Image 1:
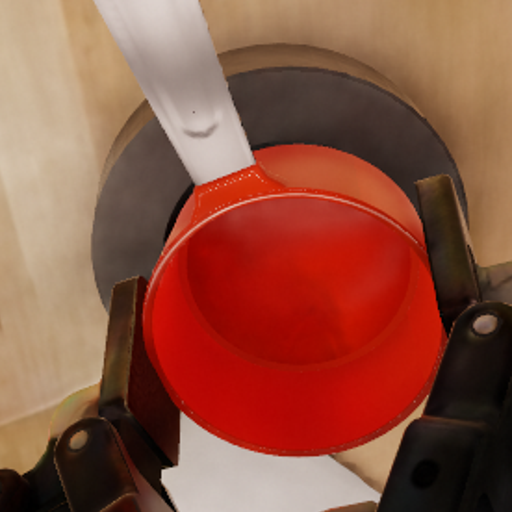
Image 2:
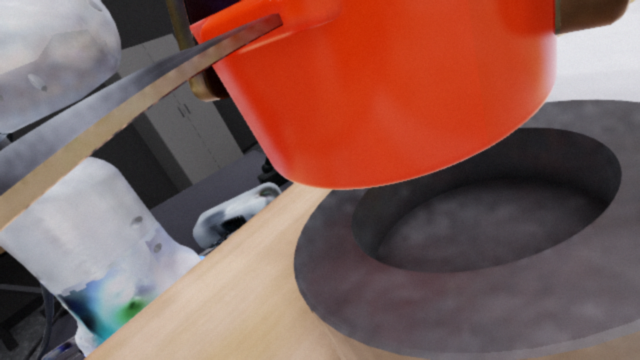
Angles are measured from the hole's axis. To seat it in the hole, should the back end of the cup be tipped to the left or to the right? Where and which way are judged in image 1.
right
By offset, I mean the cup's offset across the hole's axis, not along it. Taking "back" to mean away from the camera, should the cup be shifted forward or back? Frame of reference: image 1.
back
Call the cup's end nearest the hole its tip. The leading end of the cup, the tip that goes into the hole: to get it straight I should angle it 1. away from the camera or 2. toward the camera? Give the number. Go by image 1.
2
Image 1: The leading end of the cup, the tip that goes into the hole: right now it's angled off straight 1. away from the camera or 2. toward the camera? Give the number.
1
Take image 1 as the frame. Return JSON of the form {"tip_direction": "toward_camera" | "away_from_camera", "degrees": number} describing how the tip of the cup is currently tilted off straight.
{"tip_direction": "away_from_camera", "degrees": 5}
